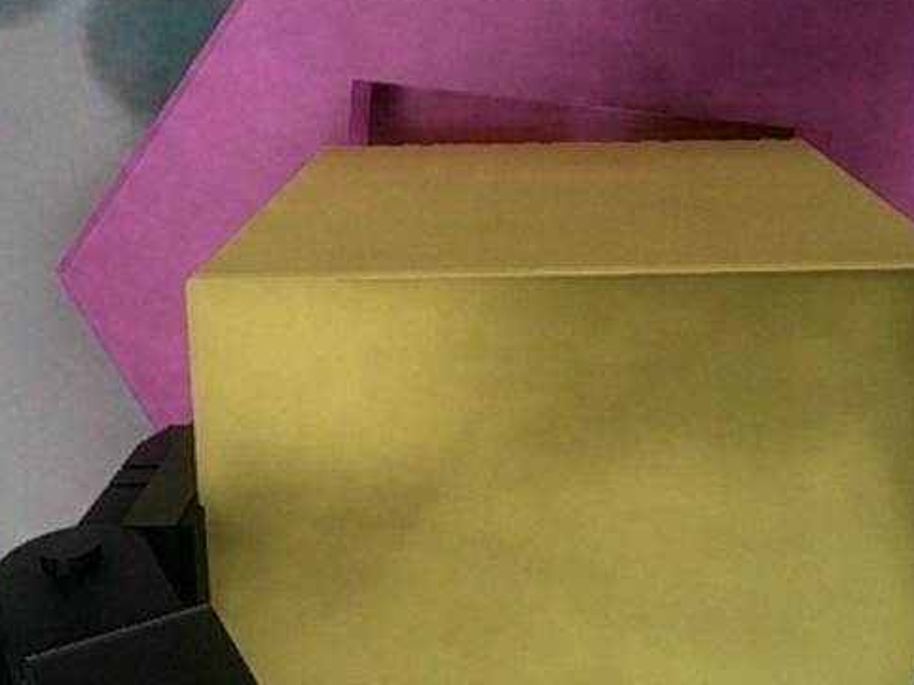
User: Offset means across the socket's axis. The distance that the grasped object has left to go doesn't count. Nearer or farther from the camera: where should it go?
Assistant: nearer
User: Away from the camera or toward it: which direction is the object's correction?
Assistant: Toward the camera.
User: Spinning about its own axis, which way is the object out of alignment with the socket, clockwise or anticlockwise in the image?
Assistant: It's out anticlockwise.
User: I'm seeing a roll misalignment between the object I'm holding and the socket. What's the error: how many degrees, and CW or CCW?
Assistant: 7° CCW
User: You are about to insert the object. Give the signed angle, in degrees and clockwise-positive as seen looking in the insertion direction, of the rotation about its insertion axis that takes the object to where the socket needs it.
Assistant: +7°
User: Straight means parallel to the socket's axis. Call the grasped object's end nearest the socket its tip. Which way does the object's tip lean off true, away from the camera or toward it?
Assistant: Away
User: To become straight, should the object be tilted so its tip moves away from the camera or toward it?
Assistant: It should be tilted so its tip moves toward the camera.
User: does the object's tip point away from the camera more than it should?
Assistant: yes
